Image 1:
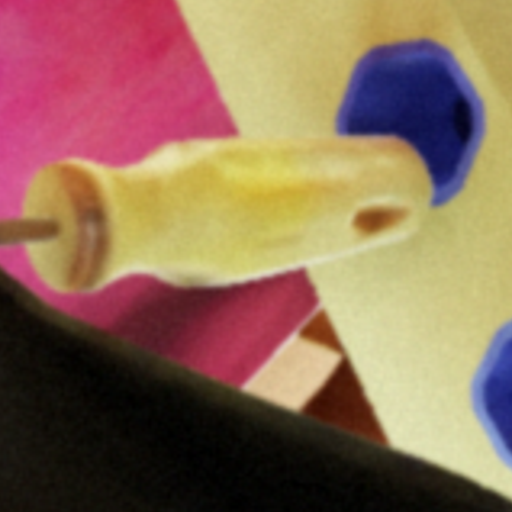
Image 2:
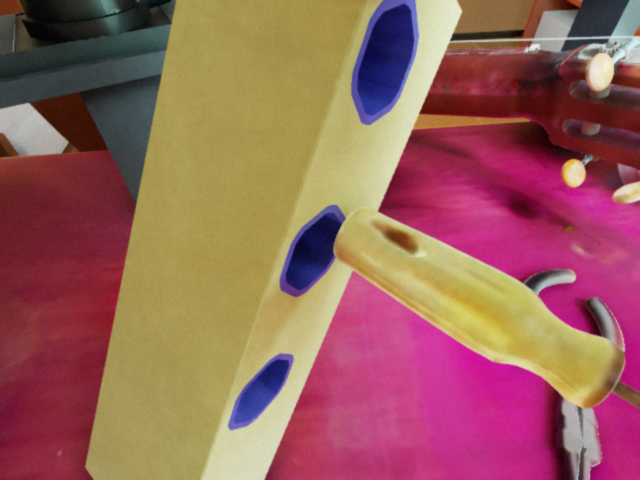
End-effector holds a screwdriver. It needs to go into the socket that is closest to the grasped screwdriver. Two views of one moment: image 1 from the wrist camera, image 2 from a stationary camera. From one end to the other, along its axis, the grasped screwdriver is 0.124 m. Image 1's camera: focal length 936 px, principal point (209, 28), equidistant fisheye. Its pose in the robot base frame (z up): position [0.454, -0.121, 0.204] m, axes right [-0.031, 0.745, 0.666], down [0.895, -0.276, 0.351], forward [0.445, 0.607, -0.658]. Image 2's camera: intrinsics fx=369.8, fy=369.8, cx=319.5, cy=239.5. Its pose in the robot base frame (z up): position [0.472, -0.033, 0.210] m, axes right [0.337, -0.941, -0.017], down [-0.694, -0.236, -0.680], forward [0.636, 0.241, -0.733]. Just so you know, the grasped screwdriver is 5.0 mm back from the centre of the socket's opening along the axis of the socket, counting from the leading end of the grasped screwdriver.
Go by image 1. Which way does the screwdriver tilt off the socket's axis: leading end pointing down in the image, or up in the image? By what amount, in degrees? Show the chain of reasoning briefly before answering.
Leading end at (392, 187)
50 mm back along its center line: (162, 216)
If it were straight, that would be at (173, 225)
The difference has a component of 9.3 px up in the image
At about 7.9 px/mm, that's 9.3 / 7.9 = 1.2 mm
Its rear end leans asin(1.2 / 50) = 1° that way, so its leading end points down in the image
Final answer: down, 1 deg

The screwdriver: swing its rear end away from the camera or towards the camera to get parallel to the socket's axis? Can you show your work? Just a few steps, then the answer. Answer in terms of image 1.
Leading end at (392, 187)
50 mm back along its center line: (162, 216)
If it were straight, that would be at (173, 225)
The difference has a component of 9.9 px away from the camera
At about 5.42 px/mm, that's 9.9 / 5.42 = 1.8 mm
Its rear end leans asin(1.8 / 50) = 2° that way, so its leading end points towards the camera
Final answer: towards

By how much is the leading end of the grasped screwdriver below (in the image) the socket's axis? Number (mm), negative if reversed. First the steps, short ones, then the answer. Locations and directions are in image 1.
Leading end at (392, 187), socket at (407, 124)
Gap along the axis ≈ 5.0 mm
Pushed straight in, it lands at (408, 184)
Its miss has a component of 59.1 px down in the image
Scale that way ≈ 5.88 px/mm
Offset = 59.1 / 5.88 = 10.1 mm
Final answer: +10.1
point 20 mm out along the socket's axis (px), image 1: (337, 131)
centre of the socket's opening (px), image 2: (315, 252)
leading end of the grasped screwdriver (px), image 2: (349, 231)
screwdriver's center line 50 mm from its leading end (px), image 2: (525, 333)
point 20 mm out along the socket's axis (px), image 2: (374, 287)
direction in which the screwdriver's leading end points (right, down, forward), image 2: [-0.78, -0.48, 0.40]
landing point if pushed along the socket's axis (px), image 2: (335, 224)

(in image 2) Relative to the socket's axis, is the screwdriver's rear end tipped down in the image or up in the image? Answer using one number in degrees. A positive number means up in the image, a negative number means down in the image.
-1

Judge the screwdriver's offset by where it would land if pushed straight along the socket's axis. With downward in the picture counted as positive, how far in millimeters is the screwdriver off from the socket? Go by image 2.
-9.9 mm

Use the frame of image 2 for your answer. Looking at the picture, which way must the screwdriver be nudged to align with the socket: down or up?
Down
